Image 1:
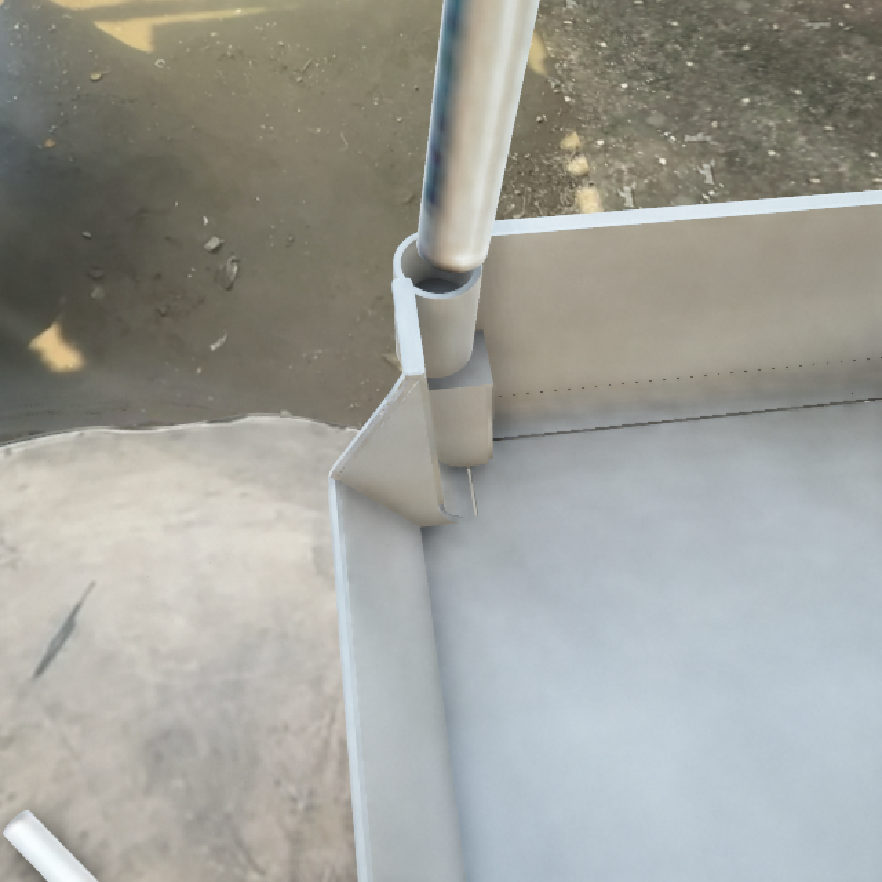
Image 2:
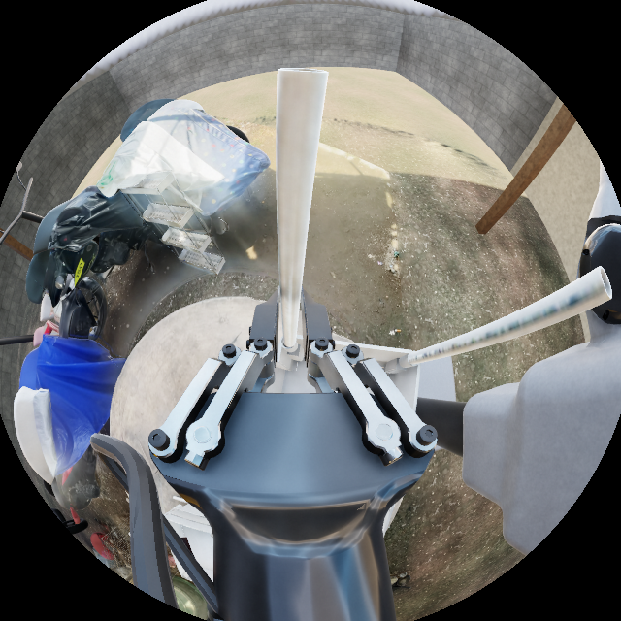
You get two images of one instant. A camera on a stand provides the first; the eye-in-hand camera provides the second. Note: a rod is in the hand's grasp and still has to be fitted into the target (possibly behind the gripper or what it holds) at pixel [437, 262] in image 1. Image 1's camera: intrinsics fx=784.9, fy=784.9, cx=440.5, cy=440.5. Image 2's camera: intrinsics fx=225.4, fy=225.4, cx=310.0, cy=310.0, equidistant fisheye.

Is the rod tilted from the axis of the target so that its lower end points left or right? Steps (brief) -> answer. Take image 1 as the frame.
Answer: Lower end at [451, 249]
30 mm back along its center line: [473, 110]
If it were straight, that would be at [460, 128]
The difference has a component of 12.7 px right
At about 5.98 px/mm, that's 12.7 / 5.98 = 2.1 mm
Its tail end leans asin(2.1 / 30) = 4° that way, so its lower end points left
Final answer: left

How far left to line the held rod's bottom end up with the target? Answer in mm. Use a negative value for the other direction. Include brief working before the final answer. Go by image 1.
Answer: Lower end at [451, 249], target at [437, 262]
Gap along the axis ≈ 4.0 mm
Pushed straight in, it lands at [451, 262]
Its miss has a component of 13.1 px right
Scale that way ≈ 4.9 px/mm
Offset = 13.1 / 4.9 = 2.7 mm
Final answer: 2.7

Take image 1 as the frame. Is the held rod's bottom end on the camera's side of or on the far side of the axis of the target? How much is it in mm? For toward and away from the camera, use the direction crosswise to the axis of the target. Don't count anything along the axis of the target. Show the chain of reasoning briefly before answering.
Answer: Image 1: lower end at [451, 249], target at [437, 262]
Image 2: lower end at [289, 341], target at [287, 341]
Let g be the gap along the axis, d the offset away from image 1's camera, and s the offset to the right in image 1
s ≈ 2.7 mm
In image 1 it looks 2.8 mm out along the axis: 0.63 g + 0.77 d - 0.01 s = 2.8
In image 2 it looks 1.8 mm across the axis (right is positive): 0.85 d + 0.53 s = 1.8
Solving: g = 4.0 mm, d = 0.4 mm
Final answer: far side, 0.4 mm

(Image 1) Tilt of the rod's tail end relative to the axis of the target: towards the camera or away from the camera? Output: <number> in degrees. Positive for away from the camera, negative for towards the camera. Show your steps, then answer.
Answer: Lower end at [451, 249]
30 mm back along its center line: [473, 110]
If it were straight, that would be at [460, 128]
The difference has a component of 21.3 px away from the camera
At about 4.26 px/mm, that's 21.3 / 4.26 = 5.0 mm
Its tail end leans asin(5.0 / 30) = 10° that way, so its lower end points towards the camera
Final answer: 10
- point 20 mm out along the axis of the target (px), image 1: [441, 191]
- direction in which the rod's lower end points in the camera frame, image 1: [-0.11, 0.58, 0.81]
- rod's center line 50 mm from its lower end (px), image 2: [289, 325]
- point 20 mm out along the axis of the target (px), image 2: [285, 338]
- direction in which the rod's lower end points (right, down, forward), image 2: [-0.09, 0.42, 0.90]
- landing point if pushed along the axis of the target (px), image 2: [290, 341]

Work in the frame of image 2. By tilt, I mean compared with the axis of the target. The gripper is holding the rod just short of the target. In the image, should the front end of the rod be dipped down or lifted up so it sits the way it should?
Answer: up
